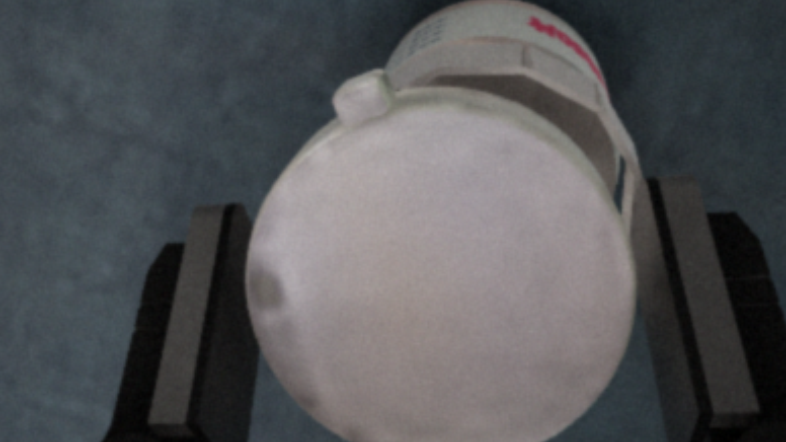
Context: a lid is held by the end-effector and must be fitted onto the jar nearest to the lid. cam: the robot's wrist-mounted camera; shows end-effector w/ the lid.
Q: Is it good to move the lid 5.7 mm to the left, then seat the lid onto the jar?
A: Not yet. That move goes the wrong way. Swing the lid's rear end 11° further from the camera, pivoting on its leading end. Move the lid 5.7 mm to the right. Then slide it straight on.

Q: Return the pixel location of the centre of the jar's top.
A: (480, 208)

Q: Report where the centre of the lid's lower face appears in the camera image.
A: (438, 261)

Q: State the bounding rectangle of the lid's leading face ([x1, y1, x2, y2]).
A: [266, 85, 622, 418]

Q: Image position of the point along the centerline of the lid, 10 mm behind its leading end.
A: (435, 287)

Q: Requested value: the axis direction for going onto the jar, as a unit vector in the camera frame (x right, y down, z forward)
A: [0.18, -0.45, 0.88]

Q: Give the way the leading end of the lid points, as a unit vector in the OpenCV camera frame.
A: [0.15, -0.27, 0.95]

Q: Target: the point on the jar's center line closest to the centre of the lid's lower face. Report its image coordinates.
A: (476, 265)

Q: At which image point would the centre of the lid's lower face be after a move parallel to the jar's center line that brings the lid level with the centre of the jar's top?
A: (446, 204)

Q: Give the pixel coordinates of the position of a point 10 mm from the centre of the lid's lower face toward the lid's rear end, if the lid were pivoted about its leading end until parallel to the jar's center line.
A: (432, 299)
